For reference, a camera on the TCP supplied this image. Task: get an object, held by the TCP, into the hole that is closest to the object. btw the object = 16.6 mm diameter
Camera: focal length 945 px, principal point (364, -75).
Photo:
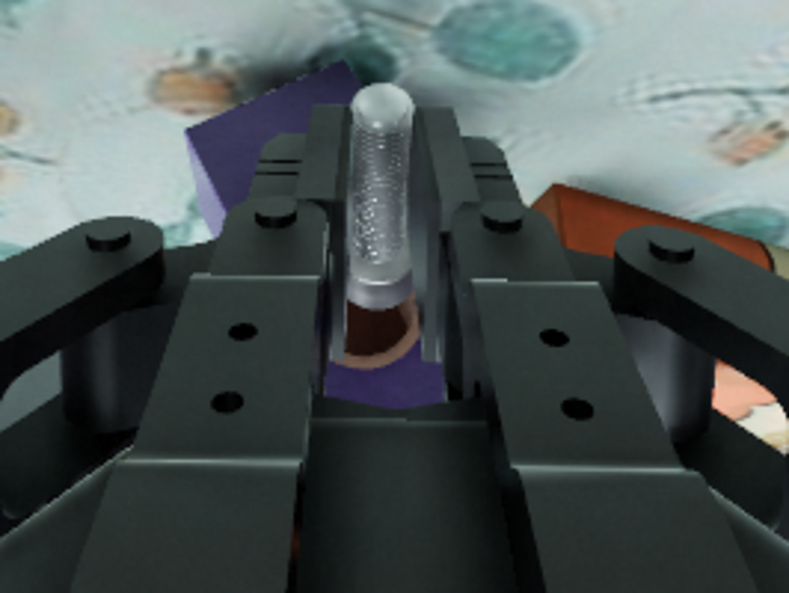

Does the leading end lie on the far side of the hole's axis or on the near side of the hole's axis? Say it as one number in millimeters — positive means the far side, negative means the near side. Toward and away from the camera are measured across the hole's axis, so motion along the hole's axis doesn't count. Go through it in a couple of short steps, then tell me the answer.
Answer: Leading end at (376, 270), hole at (363, 303)
Gap along the axis ≈ 14.4 mm
Pushed straight in, it lands at (374, 302)
Its miss has a component of 2.4 px to the far side
Scale that way ≈ 4.89 px/mm
Offset = 2.4 / 4.89 = 0.5 mm
Answer: 0.5
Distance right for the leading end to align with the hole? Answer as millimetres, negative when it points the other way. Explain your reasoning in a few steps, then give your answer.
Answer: Leading end at (376, 270), hole at (363, 303)
Gap along the axis ≈ 14.4 mm
Pushed straight in, it lands at (374, 302)
Its miss has a component of 11.2 px right
Scale that way ≈ 4.95 px/mm
Offset = 11.2 / 4.95 = 2.3 mm
Answer: -2.3
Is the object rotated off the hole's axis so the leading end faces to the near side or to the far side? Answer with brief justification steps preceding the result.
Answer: Leading end at (376, 270)
50 mm back along its center line: (382, 104)
If it were straight, that would be at (386, 125)
The difference has a component of 20.8 px to the far side
At about 5.46 px/mm, that's 20.8 / 5.46 = 3.8 mm
Its back end leans asin(3.8 / 50) = 4° that way, so its leading end points to the near side
Answer: near side
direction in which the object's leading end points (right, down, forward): [-0.01, 0.76, 0.65]
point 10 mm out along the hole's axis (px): (364, 282)
